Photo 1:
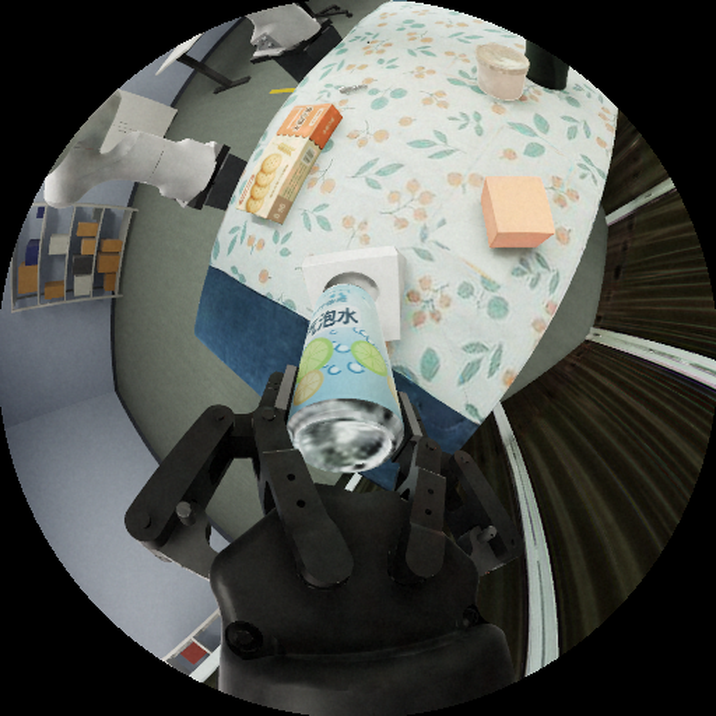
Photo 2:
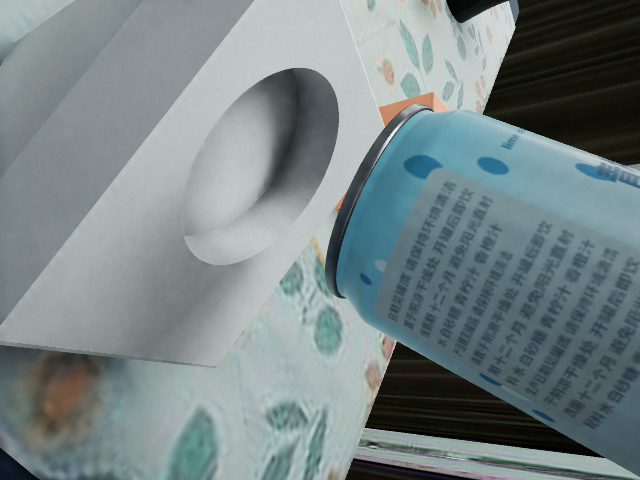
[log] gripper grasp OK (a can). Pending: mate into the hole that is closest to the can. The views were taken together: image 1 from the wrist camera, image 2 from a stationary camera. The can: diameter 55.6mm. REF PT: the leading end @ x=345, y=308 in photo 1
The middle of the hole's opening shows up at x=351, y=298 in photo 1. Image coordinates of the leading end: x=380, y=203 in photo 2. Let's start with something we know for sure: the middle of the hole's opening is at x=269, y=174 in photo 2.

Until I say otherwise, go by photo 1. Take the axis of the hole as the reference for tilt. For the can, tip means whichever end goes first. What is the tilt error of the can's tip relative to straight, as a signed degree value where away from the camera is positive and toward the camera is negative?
+8°

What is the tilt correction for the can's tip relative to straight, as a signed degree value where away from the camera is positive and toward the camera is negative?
-8°

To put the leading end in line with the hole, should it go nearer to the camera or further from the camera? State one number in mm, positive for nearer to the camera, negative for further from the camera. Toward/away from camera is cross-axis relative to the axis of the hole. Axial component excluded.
-8.0

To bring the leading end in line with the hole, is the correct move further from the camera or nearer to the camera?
further

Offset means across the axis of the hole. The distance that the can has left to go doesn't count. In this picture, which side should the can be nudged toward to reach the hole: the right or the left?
It should be nudged toward the right.
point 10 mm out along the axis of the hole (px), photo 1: x=351, y=303
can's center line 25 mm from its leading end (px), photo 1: x=345, y=321
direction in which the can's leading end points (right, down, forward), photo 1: [-0.04, -0.59, 0.81]
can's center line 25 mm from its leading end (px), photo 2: x=474, y=246
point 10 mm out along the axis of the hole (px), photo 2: x=295, y=191
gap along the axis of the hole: 33.7 mm
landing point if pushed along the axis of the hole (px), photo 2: x=282, y=142
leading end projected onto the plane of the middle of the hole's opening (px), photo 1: x=346, y=291

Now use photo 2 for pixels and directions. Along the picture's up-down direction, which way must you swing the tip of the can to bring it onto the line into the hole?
Upward

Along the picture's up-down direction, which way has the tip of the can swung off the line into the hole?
Downward
